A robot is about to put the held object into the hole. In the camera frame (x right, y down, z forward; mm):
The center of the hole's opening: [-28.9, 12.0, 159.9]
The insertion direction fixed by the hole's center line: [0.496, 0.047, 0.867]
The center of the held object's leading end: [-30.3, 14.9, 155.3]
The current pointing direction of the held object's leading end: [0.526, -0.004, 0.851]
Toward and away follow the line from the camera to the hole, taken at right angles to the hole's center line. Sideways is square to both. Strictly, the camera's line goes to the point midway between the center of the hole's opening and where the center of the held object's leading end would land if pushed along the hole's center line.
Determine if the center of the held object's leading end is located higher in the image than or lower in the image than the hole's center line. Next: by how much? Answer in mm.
Lower, 3.2 mm
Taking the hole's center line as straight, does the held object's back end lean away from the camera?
Yes
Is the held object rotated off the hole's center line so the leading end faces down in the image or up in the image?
Up
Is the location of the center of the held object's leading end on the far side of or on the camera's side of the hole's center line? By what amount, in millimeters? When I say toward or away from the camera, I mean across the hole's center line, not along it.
Camera's side, 0.8 mm
